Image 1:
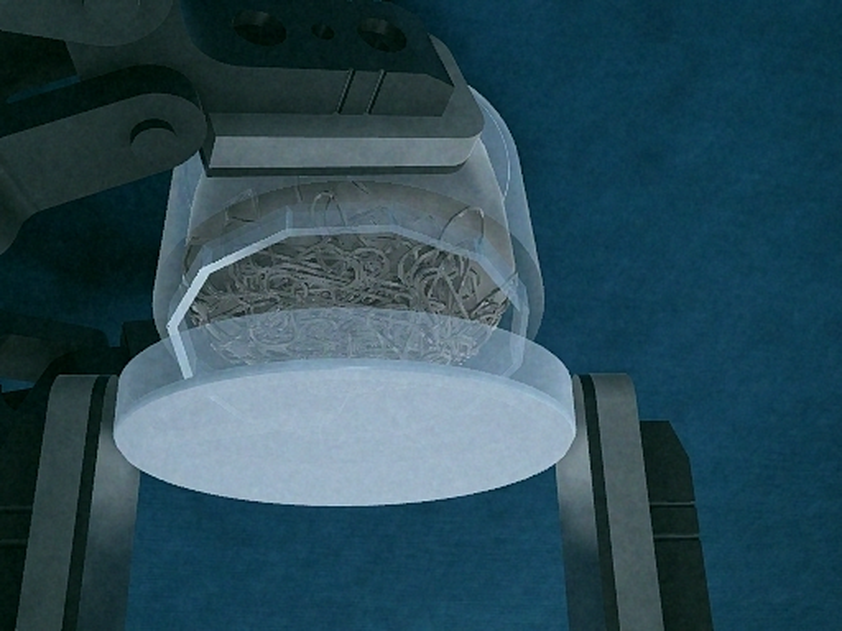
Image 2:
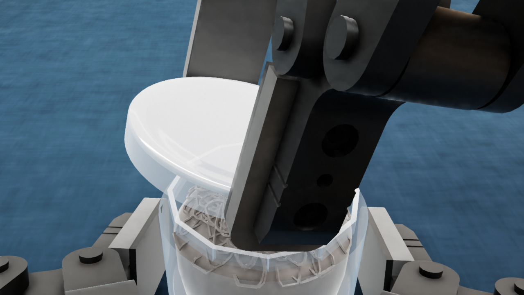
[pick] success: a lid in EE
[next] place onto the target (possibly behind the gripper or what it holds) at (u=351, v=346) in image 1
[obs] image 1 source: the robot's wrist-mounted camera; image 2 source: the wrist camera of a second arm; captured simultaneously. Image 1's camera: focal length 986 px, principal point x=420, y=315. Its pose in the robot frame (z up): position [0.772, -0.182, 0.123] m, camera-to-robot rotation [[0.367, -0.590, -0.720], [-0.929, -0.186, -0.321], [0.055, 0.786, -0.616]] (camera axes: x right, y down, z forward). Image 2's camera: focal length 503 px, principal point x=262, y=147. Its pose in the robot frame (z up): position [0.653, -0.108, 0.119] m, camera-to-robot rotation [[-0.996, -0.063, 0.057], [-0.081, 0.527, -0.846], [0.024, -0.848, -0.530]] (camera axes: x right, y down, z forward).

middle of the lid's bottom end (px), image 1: x=348, y=401
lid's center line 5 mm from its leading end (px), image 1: x=348, y=437
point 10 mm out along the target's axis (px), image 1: x=352, y=402
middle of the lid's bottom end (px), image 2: x=242, y=151
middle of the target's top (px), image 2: x=263, y=189
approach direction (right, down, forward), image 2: [-0.02, 0.85, 0.53]
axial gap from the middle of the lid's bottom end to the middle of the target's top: 13.9 mm
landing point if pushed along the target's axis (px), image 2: x=242, y=193
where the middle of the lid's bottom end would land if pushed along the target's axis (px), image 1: x=347, y=320
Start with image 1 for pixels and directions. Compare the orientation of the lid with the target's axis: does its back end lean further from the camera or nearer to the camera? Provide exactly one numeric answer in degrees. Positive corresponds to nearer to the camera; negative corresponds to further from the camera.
-13
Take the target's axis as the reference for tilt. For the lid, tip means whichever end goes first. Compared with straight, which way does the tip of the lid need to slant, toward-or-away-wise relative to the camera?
Away from the camera
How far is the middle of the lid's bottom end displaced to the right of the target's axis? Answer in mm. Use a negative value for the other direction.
-0.5
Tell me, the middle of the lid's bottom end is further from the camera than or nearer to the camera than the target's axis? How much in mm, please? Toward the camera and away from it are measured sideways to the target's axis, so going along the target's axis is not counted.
6.2 mm nearer
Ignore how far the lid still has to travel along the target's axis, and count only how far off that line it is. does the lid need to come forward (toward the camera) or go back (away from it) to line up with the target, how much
back, 6.2 mm
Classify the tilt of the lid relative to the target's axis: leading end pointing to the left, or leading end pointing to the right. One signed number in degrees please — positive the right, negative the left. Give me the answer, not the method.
1
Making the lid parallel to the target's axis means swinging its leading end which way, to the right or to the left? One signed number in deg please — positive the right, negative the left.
-1
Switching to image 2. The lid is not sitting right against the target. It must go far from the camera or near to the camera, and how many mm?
Far from the camera, by 1.9 mm.
